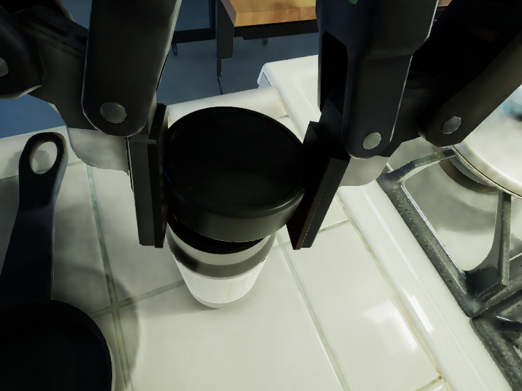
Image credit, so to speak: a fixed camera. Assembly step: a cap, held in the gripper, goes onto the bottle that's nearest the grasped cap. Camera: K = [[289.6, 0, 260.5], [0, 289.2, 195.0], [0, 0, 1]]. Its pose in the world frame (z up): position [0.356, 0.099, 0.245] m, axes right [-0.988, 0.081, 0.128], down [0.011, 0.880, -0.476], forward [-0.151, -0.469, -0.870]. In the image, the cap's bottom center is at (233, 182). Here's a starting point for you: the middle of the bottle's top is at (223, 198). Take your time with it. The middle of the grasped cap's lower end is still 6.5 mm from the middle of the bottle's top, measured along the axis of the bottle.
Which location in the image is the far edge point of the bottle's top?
(226, 151)
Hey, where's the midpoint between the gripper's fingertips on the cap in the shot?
(227, 229)
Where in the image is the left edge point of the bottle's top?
(163, 194)
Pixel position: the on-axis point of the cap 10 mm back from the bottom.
(237, 161)
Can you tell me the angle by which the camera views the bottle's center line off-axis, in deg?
28
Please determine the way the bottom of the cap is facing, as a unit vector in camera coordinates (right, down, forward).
[-0.20, 0.60, 0.77]
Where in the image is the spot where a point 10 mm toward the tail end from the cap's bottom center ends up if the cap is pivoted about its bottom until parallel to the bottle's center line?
(234, 165)
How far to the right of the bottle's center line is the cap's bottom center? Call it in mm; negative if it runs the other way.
3.0
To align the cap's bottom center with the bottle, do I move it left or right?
Left
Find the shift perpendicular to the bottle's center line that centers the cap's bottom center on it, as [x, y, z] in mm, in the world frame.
[3.2, 2.4, 0.0]
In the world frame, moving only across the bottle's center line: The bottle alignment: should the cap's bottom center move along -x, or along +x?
+x
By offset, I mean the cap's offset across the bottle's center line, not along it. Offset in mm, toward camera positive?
-2.6 mm
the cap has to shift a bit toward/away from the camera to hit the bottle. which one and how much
toward, 2.6 mm
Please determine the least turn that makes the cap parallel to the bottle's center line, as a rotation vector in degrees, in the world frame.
[-9, 5, 0]
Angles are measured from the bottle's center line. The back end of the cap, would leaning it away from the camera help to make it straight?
No
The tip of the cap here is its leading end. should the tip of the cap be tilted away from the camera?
yes
